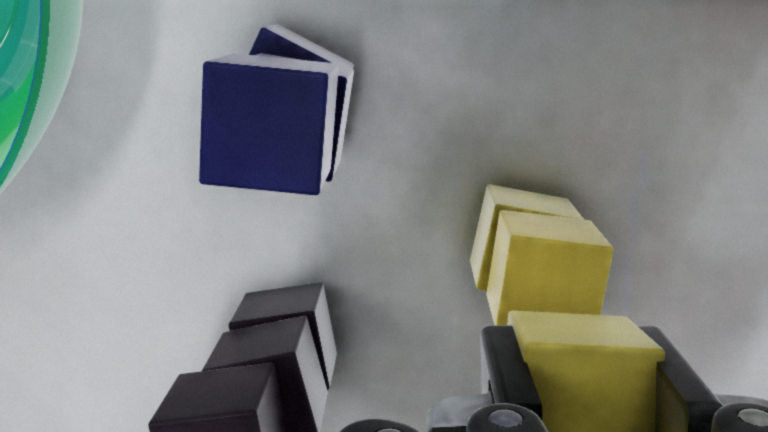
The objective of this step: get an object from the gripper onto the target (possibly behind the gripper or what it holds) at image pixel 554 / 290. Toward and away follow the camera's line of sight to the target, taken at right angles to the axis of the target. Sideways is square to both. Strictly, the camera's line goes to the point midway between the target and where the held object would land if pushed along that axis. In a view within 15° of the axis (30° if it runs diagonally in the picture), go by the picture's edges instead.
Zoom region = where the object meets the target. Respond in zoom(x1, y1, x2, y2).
zoom(410, 152, 690, 432)
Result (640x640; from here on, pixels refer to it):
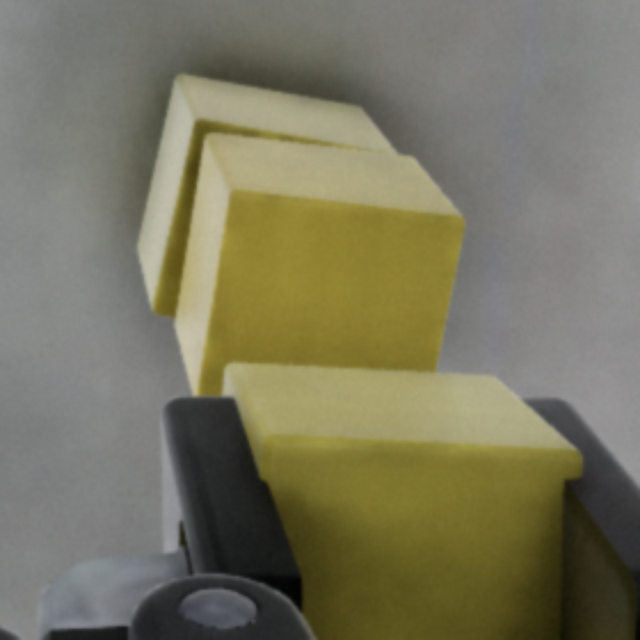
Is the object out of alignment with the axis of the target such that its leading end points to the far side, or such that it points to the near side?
far side
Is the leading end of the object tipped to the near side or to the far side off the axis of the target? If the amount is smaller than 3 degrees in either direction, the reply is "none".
far side
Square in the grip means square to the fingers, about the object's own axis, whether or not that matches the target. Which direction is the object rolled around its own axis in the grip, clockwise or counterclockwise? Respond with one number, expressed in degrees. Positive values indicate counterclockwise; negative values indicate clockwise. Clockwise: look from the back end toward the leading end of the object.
-3
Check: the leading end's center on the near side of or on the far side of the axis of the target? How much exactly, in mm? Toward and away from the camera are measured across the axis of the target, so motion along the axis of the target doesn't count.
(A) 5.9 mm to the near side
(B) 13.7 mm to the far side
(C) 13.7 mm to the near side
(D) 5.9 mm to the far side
D
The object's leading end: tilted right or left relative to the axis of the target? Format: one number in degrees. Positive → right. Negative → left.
-4
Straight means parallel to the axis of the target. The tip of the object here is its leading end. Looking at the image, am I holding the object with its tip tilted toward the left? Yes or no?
Yes
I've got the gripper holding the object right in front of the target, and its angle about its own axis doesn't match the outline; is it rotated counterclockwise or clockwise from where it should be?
It's rotated 4° counterclockwise from where it should be.
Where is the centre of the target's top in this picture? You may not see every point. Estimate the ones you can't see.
(329, 316)
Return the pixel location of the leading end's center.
(350, 498)
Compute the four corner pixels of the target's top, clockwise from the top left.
(230, 189), (470, 218), (425, 439), (193, 411)
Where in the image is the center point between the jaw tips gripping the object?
(358, 493)
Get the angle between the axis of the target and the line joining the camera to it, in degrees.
23
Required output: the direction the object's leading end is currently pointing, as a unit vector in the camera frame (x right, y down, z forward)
[0.02, -0.12, 0.99]
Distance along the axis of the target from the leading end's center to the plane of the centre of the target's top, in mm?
28.1 mm
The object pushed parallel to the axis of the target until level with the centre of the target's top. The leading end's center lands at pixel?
(302, 383)
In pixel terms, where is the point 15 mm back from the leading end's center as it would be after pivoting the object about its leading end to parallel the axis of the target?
(382, 576)
